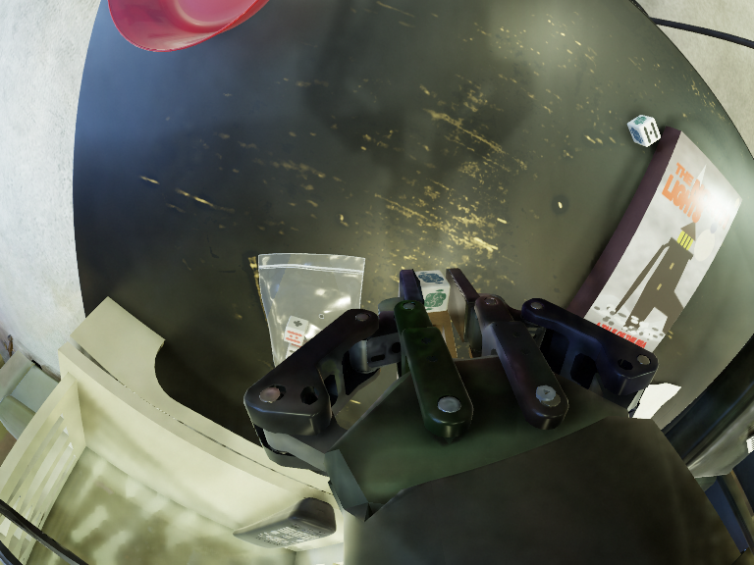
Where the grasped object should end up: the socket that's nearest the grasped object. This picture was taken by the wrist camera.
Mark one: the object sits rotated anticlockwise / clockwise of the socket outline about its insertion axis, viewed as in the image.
anticlockwise
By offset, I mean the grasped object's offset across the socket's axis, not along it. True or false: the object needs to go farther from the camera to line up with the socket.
True
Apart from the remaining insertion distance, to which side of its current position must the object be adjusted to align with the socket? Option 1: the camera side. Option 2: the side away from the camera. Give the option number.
2
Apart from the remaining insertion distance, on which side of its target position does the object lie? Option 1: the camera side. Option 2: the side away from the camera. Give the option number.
1
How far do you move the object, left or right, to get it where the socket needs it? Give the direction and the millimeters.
2.1 mm right
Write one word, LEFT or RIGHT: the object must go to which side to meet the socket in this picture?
RIGHT
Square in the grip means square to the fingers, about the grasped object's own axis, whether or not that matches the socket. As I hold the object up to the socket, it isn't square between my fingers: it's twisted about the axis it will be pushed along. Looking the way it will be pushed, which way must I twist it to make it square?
Clockwise
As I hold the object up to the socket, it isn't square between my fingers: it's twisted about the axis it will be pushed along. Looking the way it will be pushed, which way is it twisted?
Counterclockwise
